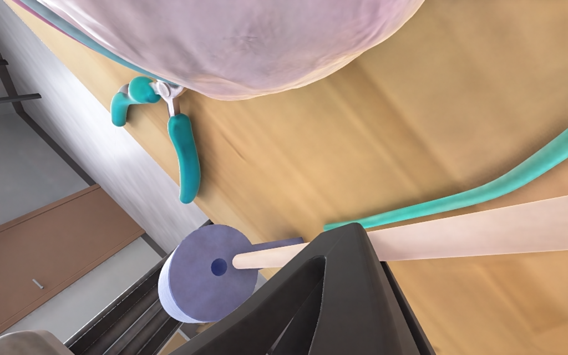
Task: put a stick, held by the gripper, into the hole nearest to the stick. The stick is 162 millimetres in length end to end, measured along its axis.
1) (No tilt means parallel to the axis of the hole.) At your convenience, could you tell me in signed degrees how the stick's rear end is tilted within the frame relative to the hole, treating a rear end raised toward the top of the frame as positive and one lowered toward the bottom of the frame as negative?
-8.7°
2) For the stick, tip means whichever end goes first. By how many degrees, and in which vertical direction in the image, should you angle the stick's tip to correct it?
8.7° down
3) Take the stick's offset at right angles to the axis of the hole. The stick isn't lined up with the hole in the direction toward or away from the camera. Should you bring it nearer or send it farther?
Nearer
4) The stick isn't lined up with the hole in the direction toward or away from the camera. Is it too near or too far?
Too far
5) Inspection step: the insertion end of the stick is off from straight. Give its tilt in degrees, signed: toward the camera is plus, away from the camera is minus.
-2.1°
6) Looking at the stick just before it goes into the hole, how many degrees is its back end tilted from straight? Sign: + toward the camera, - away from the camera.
+2.1°
